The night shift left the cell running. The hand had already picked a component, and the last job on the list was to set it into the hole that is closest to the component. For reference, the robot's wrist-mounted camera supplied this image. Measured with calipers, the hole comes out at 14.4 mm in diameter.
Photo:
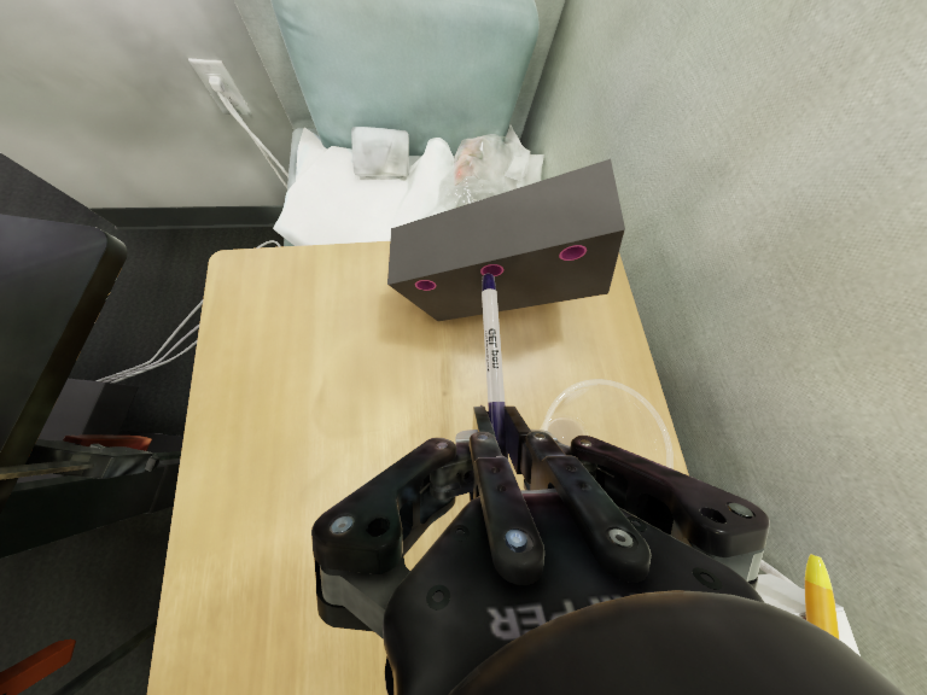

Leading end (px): (488, 274)
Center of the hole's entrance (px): (492, 270)
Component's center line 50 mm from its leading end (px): (491, 340)
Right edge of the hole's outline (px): (501, 270)
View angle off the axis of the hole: 58.8 deg
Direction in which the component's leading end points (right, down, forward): [-0.02, -0.95, 0.30]
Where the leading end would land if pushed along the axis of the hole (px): (487, 268)
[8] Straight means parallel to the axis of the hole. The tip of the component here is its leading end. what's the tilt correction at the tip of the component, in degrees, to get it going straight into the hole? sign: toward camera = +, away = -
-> +1.8°
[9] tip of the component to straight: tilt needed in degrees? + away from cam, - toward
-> -1.8°
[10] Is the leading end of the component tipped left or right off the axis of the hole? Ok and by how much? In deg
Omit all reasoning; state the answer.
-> Left, 0.8 deg
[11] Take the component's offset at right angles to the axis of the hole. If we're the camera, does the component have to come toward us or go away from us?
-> away from us
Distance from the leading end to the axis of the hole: 5.1 mm
